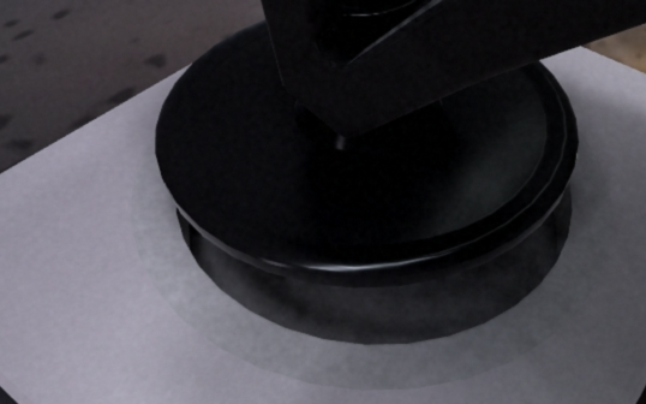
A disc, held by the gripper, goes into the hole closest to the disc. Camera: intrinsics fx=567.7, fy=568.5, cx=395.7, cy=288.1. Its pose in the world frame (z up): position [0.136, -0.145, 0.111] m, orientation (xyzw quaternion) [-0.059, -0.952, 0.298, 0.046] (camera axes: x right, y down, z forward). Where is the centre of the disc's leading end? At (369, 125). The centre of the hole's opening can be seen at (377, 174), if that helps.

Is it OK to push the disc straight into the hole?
Not yet. Swing the disc's top 2° right, pivoting on its lower end. Shift the disc 1.8 mm right and 3.6 mm toward the camera. Then guide it straight in.

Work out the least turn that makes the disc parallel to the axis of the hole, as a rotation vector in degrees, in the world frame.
[-1, -2, 0]

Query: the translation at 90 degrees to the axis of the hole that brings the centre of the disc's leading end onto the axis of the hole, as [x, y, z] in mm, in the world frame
[-1.3, 3.8, 0.0]

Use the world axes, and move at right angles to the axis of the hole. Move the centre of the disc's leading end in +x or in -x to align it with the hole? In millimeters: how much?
1.3 mm -x

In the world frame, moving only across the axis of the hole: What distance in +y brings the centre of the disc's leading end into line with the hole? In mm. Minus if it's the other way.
3.8
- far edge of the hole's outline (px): (379, 59)
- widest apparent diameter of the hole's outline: 395 px
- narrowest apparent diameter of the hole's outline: 284 px
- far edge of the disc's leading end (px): (373, 16)
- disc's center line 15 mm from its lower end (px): (367, 51)
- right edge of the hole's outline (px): (569, 181)
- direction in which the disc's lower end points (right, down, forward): [-0.02, 0.58, 0.81]
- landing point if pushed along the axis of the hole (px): (368, 161)
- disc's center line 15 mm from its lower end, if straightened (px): (370, 52)
